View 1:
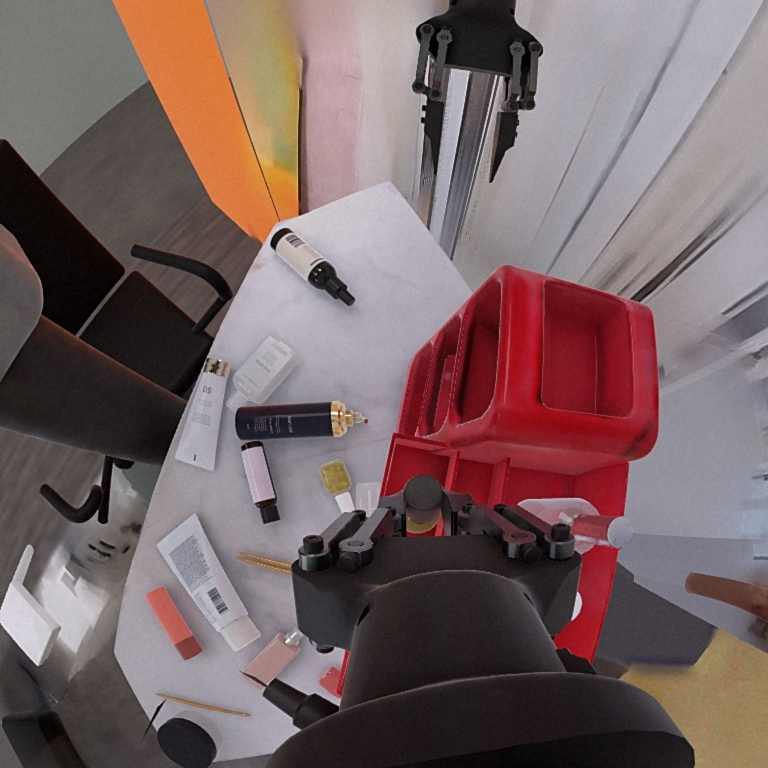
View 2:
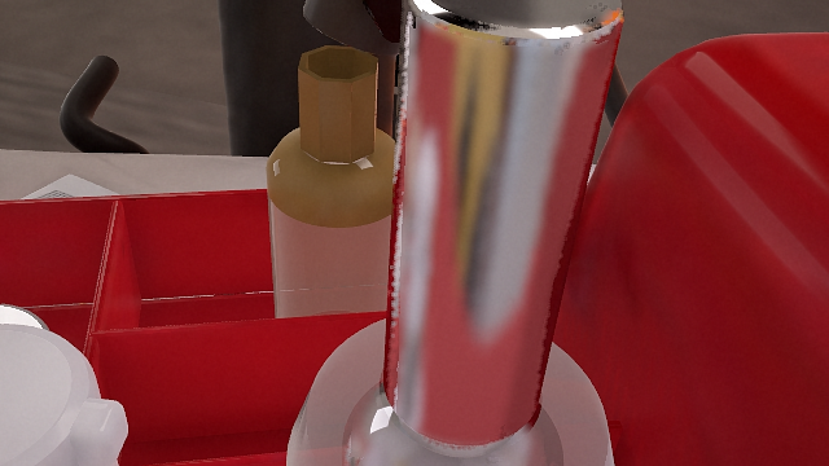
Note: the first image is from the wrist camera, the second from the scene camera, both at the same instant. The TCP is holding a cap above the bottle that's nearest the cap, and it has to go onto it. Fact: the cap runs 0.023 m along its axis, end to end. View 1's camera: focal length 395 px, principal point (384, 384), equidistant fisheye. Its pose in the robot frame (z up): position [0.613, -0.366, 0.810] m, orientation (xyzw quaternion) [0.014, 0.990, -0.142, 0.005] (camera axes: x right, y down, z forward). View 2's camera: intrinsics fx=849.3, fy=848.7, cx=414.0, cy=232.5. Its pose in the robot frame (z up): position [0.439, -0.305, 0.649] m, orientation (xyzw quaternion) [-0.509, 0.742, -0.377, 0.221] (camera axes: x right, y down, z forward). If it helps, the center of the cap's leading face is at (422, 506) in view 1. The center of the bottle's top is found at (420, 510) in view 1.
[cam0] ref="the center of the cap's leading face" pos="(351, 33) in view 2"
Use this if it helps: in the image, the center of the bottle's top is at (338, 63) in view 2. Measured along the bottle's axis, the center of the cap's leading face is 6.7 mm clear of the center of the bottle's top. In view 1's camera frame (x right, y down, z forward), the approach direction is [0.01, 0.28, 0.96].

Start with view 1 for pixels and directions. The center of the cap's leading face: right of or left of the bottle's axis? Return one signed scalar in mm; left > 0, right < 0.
-0.6

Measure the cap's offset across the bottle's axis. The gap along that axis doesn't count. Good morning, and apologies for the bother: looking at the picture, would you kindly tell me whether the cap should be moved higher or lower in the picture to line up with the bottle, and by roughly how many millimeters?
Lower, by 2.8 mm

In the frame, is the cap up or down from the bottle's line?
It's up from the line in the frame.

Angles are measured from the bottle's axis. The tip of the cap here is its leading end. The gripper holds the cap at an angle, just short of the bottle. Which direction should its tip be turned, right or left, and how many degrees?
Left, 2 degrees

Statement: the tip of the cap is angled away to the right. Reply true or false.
true

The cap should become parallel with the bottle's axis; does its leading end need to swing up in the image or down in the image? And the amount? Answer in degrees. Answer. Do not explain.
Up, 22°
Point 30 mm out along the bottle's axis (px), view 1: (424, 512)
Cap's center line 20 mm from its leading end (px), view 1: (423, 494)
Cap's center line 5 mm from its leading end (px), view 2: (360, 11)
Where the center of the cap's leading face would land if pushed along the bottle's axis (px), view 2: (351, 62)
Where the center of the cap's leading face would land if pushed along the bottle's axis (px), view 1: (421, 506)

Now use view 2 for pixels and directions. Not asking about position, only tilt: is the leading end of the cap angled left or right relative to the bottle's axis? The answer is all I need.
Left

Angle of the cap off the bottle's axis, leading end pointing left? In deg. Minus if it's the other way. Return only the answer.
20
